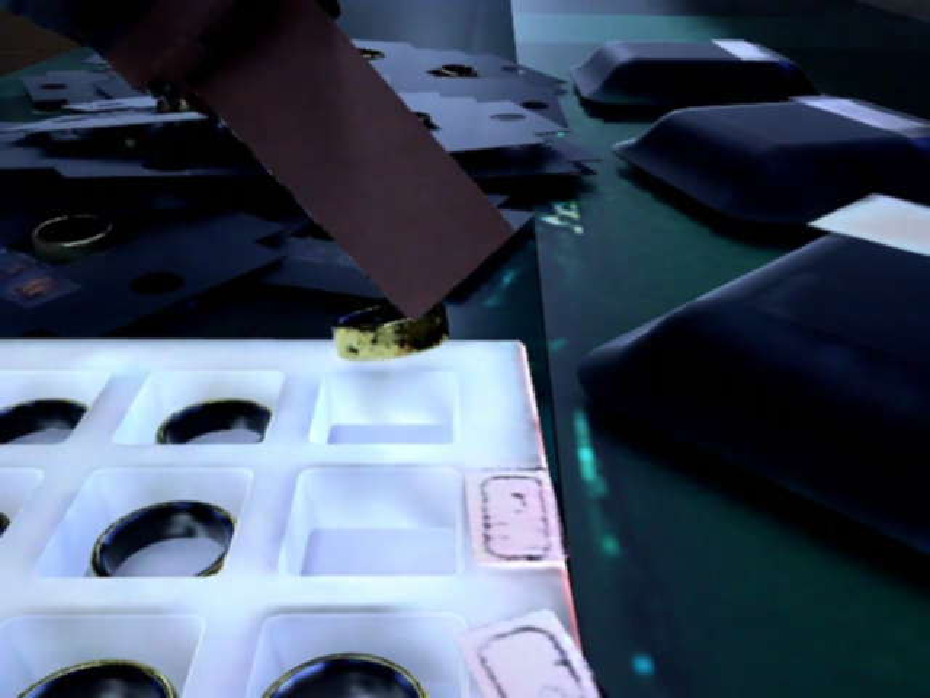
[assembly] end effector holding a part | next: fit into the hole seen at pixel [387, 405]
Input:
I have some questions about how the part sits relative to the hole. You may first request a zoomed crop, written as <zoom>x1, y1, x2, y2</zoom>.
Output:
<zoom>250, 250, 530, 530</zoom>
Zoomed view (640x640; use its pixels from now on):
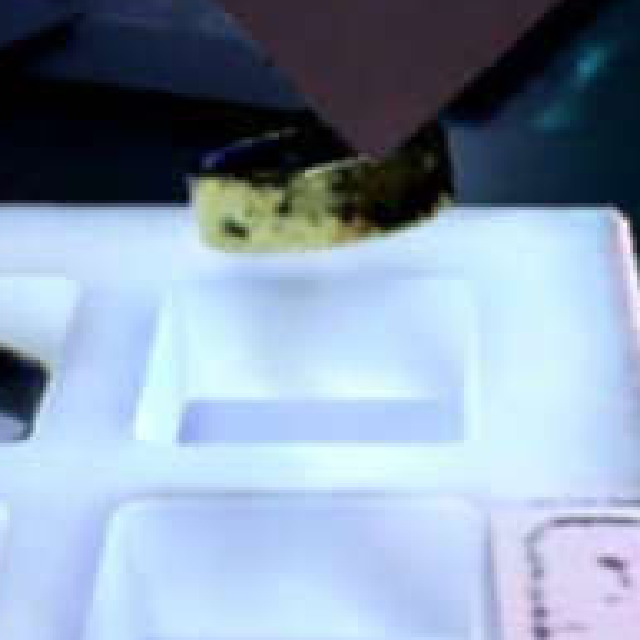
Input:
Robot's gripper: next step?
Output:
Swing the part's upper end 8° to the right and 15° nearer to the camera, pivoting on its leading end. Shift the part 1.5 mm to the left and 13.5 mm nearer to the camera. Then push it straight in.
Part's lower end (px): (328, 222)
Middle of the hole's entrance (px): (314, 355)
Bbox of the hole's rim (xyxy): [133, 279, 476, 442]
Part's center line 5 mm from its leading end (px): (319, 168)
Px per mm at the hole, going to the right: 11.7
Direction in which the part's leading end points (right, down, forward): [0.14, 0.97, 0.21]
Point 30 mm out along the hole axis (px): (305, 25)
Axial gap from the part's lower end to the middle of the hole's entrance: 5.9 mm
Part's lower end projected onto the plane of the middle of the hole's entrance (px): (329, 280)
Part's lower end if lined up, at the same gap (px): (312, 295)
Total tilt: 17°
